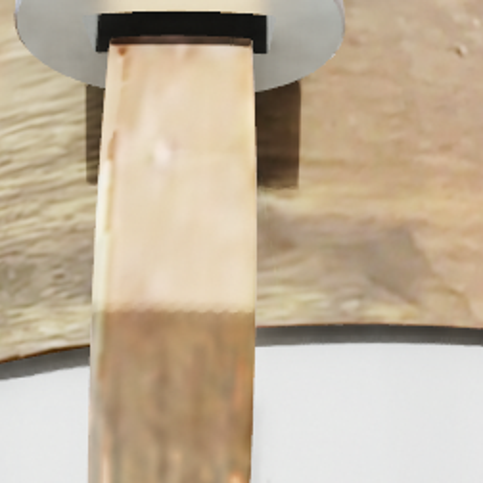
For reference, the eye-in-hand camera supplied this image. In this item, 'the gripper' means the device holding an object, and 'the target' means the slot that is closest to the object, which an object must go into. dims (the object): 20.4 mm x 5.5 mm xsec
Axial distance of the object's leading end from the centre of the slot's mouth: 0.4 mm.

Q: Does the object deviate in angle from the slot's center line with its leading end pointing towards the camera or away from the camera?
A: Away

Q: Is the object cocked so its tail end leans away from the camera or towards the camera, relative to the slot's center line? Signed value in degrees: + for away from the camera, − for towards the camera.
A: -8

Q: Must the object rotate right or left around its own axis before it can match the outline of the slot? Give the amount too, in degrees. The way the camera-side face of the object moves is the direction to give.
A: 1 deg left

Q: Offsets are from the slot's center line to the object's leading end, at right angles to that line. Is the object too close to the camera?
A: No.

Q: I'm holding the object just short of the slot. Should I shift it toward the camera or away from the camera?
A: I should shift it toward the camera.

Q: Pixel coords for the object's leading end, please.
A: (181, 45)

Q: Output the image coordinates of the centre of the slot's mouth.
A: (179, 31)

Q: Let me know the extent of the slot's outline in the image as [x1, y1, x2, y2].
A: [80, 15, 276, 54]

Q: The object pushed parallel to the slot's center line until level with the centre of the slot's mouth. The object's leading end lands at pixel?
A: (181, 43)

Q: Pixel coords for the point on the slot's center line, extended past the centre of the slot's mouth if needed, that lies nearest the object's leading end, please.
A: (179, 33)
